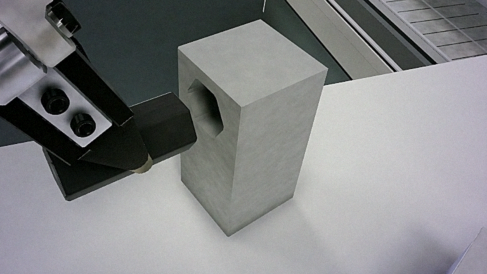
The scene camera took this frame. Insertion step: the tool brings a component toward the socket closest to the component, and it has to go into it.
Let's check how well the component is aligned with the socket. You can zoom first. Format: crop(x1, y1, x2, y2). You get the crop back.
crop(40, 14, 300, 274)
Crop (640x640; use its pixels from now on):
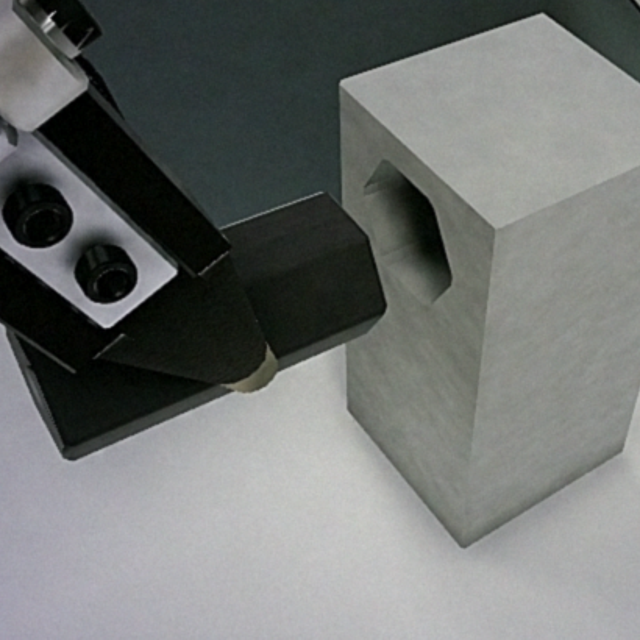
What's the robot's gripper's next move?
It's lined up and straight, so slide it straight in.
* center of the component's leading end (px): [350, 261]
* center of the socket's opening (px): [406, 234]
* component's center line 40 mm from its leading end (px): [80, 369]
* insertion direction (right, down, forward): [0.79, -0.39, 0.48]
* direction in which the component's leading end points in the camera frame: [0.81, -0.36, 0.46]
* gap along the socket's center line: 10.1 mm
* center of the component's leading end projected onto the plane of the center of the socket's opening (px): [407, 237]
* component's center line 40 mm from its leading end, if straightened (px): [84, 375]
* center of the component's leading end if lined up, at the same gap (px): [348, 259]
